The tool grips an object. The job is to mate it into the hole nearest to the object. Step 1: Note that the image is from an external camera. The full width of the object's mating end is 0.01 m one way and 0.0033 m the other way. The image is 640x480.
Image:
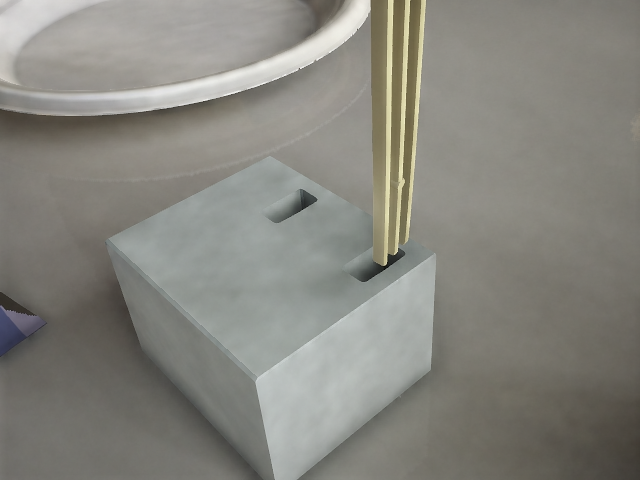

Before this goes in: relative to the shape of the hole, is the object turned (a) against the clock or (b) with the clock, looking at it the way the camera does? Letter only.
a
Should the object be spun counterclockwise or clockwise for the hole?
Clockwise
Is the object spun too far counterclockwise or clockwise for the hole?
Counterclockwise
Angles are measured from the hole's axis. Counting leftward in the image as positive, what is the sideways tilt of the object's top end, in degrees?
-1.7°
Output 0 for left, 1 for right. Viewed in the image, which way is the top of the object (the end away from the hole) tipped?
1
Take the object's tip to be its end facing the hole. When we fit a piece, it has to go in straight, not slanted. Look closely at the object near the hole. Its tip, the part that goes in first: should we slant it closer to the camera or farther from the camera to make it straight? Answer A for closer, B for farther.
A
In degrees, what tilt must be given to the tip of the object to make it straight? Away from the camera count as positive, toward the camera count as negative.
-12.8°
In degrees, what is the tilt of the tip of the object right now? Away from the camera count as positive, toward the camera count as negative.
+12.8°
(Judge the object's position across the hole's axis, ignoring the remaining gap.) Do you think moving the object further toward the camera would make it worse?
Yes
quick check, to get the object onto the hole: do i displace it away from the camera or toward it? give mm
away from the camera, 5.7 mm
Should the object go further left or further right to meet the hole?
left
